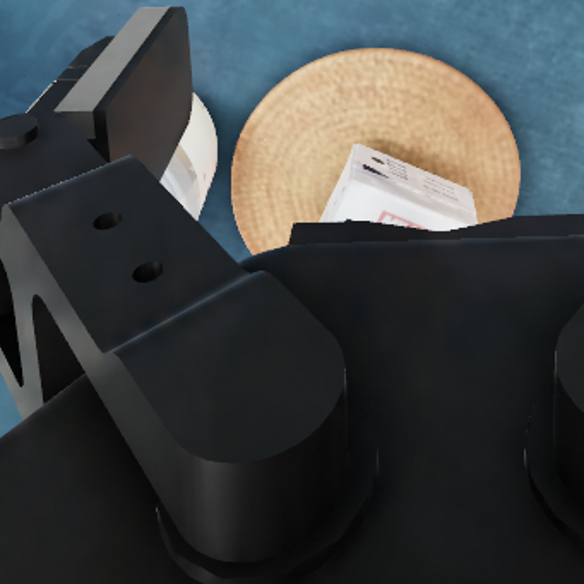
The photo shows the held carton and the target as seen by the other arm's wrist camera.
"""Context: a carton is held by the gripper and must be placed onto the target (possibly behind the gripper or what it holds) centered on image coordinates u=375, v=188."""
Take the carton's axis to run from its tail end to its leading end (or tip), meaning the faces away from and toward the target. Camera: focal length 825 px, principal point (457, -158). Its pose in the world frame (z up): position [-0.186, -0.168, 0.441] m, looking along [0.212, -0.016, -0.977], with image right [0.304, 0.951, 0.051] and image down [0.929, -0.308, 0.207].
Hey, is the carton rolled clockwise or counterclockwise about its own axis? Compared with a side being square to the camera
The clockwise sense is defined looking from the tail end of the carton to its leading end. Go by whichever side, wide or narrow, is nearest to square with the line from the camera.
clockwise

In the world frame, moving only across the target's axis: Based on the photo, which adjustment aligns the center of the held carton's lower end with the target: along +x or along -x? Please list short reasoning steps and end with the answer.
Move right ≈ 0.6 mm, along [0.39, 0.92, 0.00]
Move farther from the camera ≈ -22.8 mm, along [0.92, -0.39, 0.00]
x: 0.6 × 0.39 + -22.8 × 0.92 = -20.7 mm
=> -x

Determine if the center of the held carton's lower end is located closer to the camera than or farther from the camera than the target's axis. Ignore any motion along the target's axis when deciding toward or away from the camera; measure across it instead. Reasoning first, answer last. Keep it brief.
Leading end at (369, 258), target at (375, 188)
Gap along the axis ≈ 24.7 mm
Pushed straight on, it lands at (371, 226)
Its miss has a component of 37.7 px farther from the camera
Scale that way ≈ 1.65 px/mm
Offset = 37.7 / 1.65 = 22.8 mm
=> farther

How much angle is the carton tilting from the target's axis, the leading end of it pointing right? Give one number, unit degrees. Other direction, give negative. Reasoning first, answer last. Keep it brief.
Leading end at (369, 258)
10 mm back along its center line: (368, 269)
If it were straight, that would be at (368, 272)
The difference has a component of 0.2 px right
At about 2.01 px/mm, that's 0.2 / 2.01 = 0.1 mm
Its tail end leans asin(0.1 / 10) = 1° that way, so its leading end points left
=> -1

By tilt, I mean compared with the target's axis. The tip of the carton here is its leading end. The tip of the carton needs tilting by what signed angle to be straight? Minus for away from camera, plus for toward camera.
+8°

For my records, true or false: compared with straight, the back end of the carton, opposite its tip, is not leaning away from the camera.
True

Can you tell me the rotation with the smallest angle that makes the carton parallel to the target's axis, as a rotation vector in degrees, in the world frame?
[4, 7, 0]

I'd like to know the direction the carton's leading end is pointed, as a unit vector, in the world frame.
[0.12, -0.06, -0.99]

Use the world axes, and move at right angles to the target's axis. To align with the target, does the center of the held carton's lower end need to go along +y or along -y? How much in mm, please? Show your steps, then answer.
Move right ≈ 0.6 mm, along [0.39, 0.92, 0.00]
Move farther from the camera ≈ -22.8 mm, along [0.92, -0.39, 0.00]
y: 0.6 × 0.92 + -22.8 × -0.39 = 9.4 mm
=> 9.4 mm +y

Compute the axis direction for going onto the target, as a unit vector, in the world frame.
[0.00, 0.00, -1.00]
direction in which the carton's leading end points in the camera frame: [-0.07, -0.08, 0.99]
